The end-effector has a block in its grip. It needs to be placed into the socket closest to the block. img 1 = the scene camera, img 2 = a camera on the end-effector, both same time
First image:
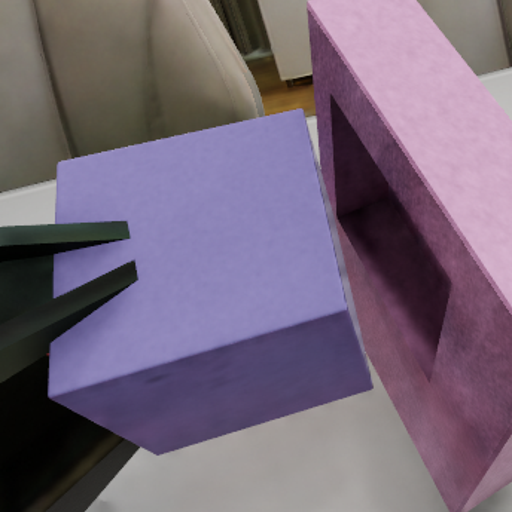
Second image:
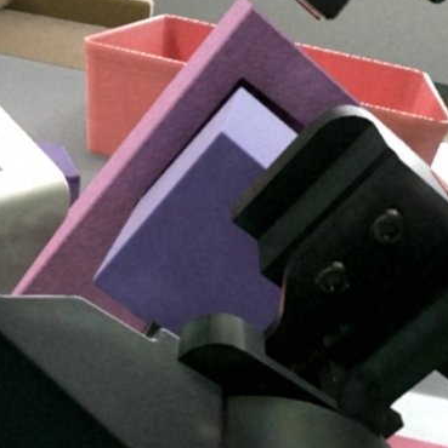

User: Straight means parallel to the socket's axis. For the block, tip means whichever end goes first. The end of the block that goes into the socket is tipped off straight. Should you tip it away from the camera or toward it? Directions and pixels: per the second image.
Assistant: toward
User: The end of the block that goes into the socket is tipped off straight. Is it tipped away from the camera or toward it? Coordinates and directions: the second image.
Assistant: away
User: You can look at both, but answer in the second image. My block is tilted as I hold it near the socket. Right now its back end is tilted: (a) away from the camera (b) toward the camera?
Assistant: b
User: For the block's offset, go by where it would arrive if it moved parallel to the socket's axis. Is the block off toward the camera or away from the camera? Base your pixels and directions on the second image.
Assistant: toward the camera
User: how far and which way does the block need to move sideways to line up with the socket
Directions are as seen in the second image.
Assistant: 1.6 mm right
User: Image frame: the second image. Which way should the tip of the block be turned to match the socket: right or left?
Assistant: Left
